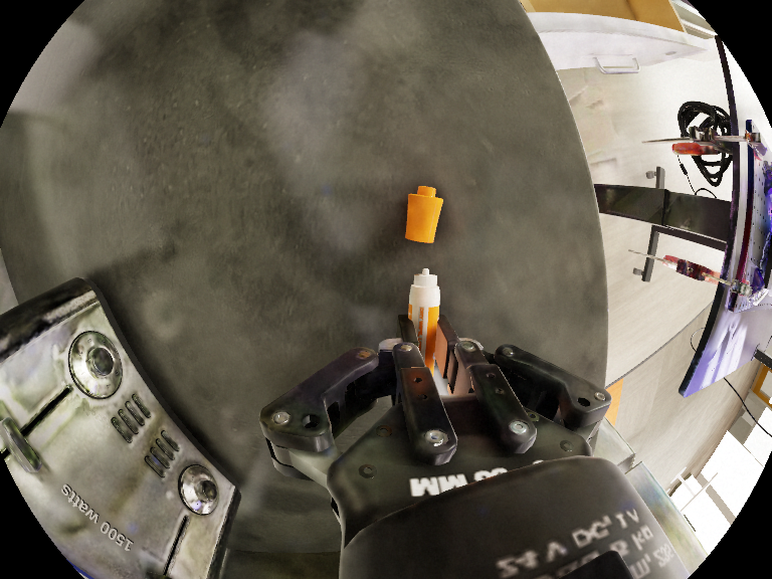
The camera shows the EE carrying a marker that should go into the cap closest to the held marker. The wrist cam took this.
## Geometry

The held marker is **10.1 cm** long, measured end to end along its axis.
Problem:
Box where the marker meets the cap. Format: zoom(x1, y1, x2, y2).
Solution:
zoom(360, 220, 480, 340)
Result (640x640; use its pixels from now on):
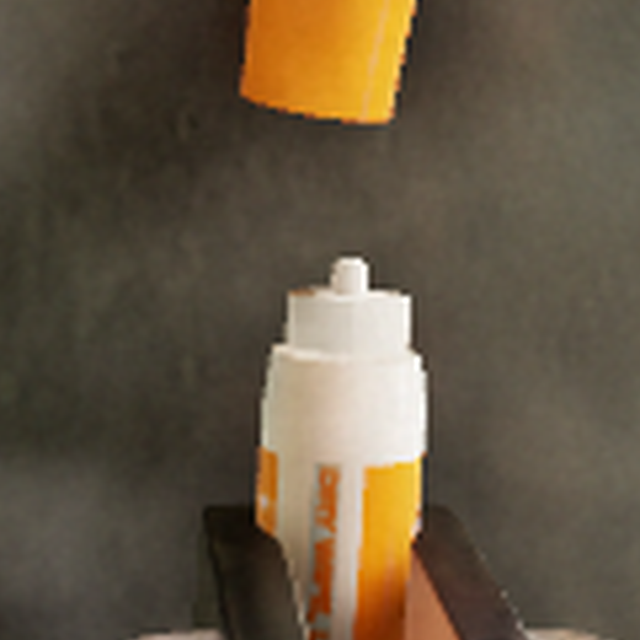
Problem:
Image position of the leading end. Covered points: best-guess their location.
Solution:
(351, 257)
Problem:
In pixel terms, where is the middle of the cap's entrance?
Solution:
(315, 104)
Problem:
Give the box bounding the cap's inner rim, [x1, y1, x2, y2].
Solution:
[248, 90, 382, 119]
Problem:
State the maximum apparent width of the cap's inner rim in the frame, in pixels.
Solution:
136
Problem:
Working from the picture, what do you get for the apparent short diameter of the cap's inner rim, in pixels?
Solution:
19
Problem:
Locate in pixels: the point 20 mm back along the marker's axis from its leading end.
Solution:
(341, 448)
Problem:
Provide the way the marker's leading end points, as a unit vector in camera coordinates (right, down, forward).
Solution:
[0.04, -0.99, -0.15]
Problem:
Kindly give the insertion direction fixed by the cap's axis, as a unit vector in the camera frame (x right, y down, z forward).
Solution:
[0.13, -0.94, -0.32]
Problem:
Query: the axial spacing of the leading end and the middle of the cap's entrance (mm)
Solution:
15.1
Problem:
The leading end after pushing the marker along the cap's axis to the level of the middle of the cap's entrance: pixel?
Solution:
(375, 115)
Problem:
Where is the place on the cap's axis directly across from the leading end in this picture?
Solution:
(292, 247)
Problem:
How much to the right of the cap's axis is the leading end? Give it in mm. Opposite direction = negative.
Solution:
6.2
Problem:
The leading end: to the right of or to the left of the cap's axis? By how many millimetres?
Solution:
6.2 mm right
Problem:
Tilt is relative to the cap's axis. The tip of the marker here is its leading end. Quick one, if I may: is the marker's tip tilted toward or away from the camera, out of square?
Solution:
Away
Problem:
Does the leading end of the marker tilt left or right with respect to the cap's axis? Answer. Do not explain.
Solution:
Left
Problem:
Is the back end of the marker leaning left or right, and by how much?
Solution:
Right, 7°
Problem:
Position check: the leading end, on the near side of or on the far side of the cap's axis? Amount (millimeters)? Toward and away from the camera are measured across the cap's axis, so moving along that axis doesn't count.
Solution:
Can't tell exactly from this view: probably between 11.0 mm to the near side and 5.0 mm to the far side. A closer look or another angle would help.
